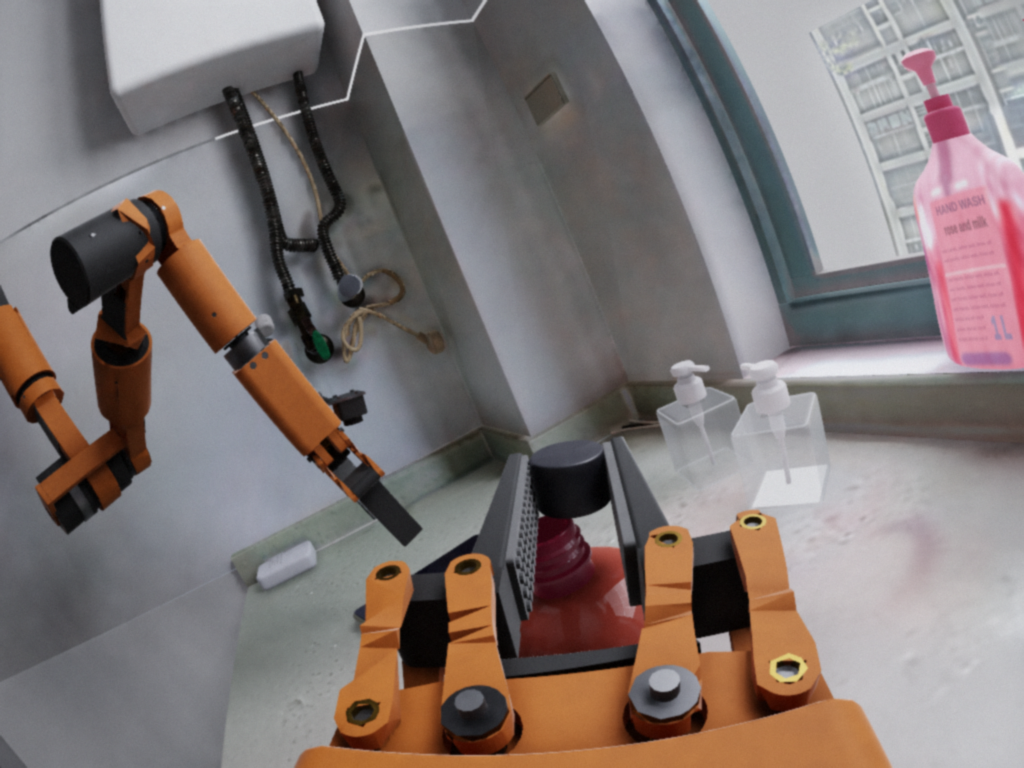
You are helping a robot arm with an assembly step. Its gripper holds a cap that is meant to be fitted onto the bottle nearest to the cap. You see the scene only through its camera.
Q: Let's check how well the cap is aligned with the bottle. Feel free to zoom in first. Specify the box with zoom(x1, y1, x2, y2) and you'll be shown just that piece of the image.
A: zoom(480, 400, 700, 620)
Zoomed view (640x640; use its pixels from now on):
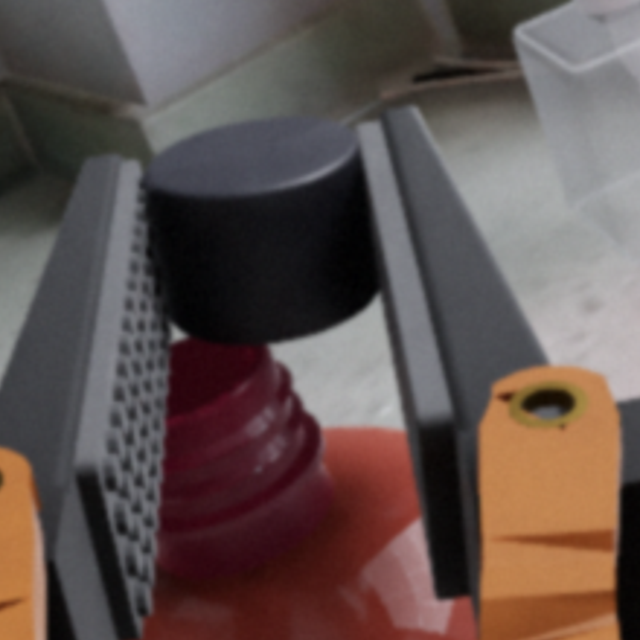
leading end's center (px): (275, 296)
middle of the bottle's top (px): (180, 377)
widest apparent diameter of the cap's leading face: 217 px
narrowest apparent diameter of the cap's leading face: 90 px
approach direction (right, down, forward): [0.38, 0.91, 0.16]
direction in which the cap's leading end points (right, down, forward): [0.19, 0.97, 0.18]
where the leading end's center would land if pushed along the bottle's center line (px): (283, 317)
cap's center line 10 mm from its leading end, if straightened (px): (245, 224)
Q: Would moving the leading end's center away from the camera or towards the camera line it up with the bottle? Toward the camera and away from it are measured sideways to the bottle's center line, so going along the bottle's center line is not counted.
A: towards
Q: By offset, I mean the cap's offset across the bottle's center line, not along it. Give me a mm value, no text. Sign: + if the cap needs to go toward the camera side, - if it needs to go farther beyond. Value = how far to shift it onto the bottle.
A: 4.3
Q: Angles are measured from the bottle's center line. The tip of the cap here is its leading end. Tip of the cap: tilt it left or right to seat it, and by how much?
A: Right by 12°
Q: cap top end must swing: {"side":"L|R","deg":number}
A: {"side":"L","deg":12}
